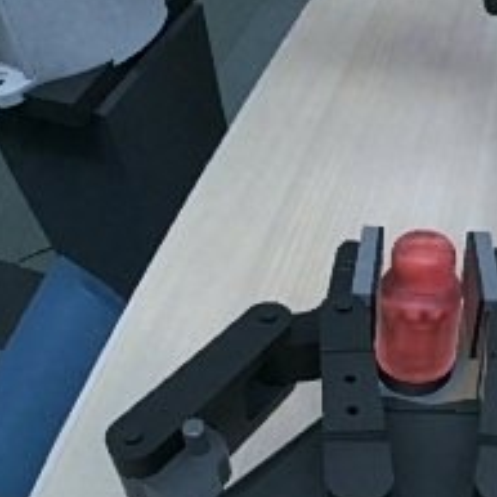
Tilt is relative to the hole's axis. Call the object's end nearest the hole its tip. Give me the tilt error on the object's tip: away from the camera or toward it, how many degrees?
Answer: Toward the camera, 14°
